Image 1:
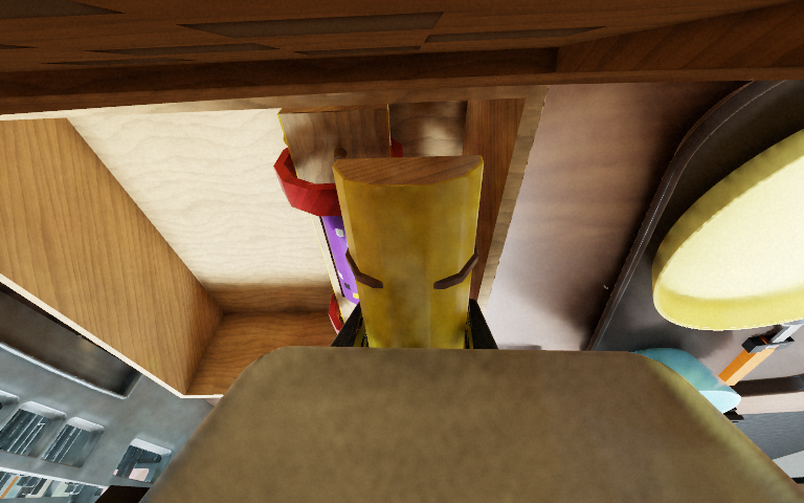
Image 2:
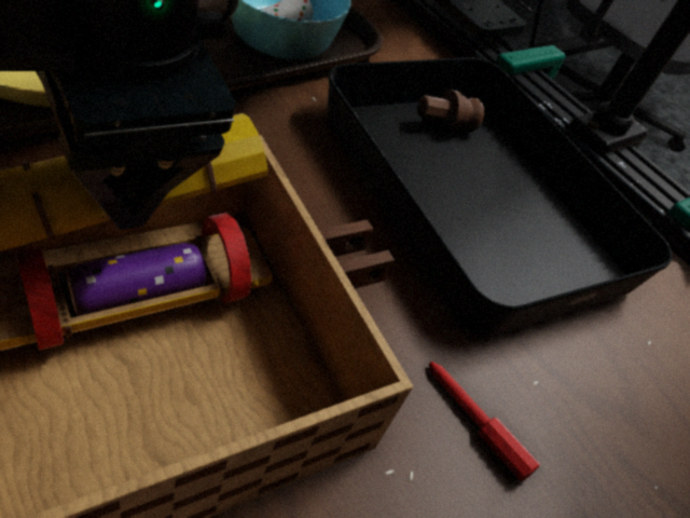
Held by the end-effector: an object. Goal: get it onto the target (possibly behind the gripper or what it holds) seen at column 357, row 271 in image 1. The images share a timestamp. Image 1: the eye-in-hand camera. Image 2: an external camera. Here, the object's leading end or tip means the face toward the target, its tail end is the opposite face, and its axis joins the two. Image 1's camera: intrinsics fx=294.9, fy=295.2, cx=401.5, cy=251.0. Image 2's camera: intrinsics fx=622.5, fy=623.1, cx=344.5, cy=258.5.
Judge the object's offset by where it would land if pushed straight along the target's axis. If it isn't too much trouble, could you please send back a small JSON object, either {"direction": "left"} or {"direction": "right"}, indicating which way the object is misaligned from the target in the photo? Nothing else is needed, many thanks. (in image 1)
{"direction": "right"}
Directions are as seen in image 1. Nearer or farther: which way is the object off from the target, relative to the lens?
Nearer
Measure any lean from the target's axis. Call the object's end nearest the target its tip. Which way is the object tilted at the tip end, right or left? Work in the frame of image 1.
Right
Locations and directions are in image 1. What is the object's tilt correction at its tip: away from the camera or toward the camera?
The tip needs 7° toward the camera.
